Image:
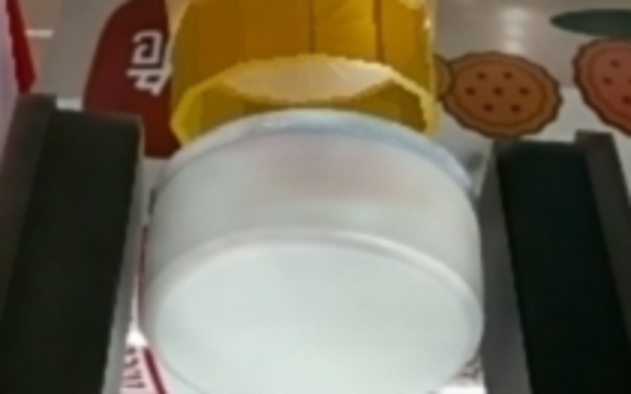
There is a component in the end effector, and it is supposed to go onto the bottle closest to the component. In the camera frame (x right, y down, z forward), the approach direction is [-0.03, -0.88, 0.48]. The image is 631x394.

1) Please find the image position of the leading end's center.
(313, 215)
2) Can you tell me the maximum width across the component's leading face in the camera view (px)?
329 px
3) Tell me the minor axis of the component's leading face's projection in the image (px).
199 px
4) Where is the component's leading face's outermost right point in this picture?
(477, 215)
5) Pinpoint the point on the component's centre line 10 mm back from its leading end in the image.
(312, 285)
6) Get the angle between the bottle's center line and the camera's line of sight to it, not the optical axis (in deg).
61°
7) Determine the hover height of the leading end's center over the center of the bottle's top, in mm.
12 mm
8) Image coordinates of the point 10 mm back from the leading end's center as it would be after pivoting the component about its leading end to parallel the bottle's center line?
(315, 293)
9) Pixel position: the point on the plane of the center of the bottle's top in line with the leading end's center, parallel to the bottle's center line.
(311, 125)
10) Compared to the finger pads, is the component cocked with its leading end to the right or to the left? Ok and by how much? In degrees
0°
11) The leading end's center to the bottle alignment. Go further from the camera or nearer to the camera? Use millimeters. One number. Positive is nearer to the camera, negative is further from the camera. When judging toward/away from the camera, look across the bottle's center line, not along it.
0
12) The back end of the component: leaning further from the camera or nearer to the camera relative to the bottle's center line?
Nearer
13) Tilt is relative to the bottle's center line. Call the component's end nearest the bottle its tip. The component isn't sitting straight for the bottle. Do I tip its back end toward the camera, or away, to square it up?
Away
